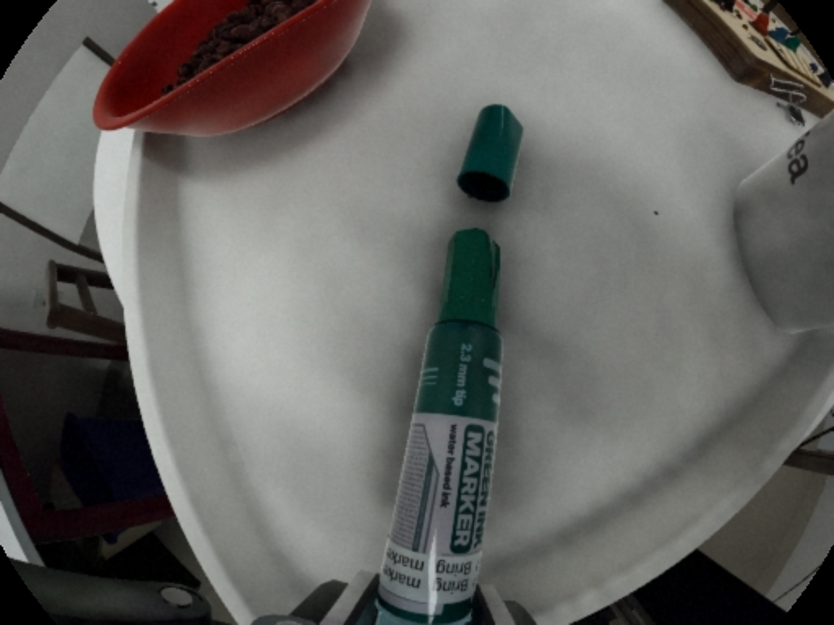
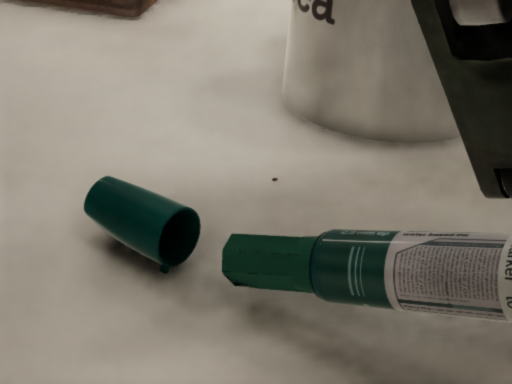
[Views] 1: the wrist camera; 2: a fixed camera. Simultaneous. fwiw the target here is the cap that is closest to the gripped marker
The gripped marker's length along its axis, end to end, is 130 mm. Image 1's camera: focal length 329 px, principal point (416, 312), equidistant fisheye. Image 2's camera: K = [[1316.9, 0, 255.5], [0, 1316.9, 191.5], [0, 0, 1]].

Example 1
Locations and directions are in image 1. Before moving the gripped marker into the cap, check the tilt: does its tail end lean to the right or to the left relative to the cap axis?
Right
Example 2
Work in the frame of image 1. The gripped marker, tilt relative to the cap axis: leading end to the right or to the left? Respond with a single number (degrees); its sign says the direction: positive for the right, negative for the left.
-9
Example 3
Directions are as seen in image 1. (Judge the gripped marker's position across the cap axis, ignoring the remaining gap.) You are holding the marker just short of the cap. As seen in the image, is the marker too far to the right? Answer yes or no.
Yes
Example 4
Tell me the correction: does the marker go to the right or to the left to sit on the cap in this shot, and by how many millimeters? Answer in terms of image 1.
To the left, 3 millimeters
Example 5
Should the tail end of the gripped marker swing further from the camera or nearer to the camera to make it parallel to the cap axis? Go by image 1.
Further
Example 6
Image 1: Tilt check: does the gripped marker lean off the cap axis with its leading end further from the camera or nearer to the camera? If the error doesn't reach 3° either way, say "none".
Further
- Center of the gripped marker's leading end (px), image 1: (474, 244)
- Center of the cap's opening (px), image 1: (482, 187)
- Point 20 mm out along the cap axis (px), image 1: (466, 241)
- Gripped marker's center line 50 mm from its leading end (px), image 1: (455, 415)
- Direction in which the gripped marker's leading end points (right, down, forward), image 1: [0.16, -0.91, 0.39]
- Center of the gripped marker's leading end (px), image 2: (236, 259)
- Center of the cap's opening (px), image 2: (178, 237)
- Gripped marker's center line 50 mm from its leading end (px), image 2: (398, 270)
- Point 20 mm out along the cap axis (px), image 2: (230, 262)
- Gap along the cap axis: 20 mm
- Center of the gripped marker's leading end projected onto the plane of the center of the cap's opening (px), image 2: (185, 234)
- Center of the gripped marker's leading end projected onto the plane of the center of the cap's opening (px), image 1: (490, 189)
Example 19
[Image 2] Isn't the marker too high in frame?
Yes
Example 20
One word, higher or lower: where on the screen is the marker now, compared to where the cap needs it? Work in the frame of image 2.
higher
